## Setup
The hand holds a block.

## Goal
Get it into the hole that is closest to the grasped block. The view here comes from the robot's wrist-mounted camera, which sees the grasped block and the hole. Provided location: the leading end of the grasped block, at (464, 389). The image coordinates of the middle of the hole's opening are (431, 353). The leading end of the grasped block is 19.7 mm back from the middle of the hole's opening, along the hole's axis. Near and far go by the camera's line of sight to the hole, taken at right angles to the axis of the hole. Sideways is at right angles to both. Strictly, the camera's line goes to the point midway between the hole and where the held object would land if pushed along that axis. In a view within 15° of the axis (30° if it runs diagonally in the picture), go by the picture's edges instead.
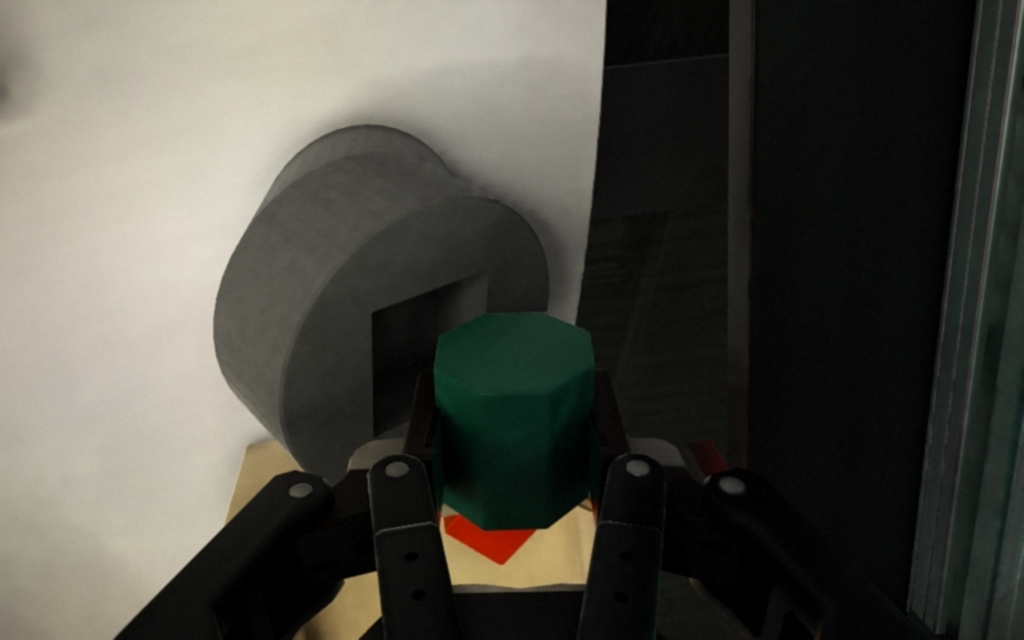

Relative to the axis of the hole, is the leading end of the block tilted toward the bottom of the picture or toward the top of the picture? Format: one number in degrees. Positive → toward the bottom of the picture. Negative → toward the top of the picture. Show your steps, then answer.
Leading end at (464, 389)
30 mm back along its center line: (548, 437)
If it were straight, that would be at (542, 451)
The difference has a component of 14.8 px toward the top of the picture
At about 4.2 px/mm, that's 14.8 / 4.2 = 3.5 mm
Its back end leans asin(3.5 / 30) = 7° that way, so its leading end points toward the bottom of the picture
So: +7

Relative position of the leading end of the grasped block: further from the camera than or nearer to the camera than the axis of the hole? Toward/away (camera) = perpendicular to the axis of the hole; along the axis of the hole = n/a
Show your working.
Leading end at (464, 389), hole at (431, 353)
Gap along the axis ≈ 19.7 mm
Pushed straight in, it lands at (419, 354)
Its miss has a component of 8.3 px nearer to the camera
Scale that way ≈ 2.35 px/mm
Offset = 8.3 / 2.35 = 3.5 mm
So: nearer
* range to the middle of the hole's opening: 22.8 cm
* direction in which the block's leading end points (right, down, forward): [-0.71, -0.32, 0.62]
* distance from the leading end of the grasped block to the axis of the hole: 4.3 mm
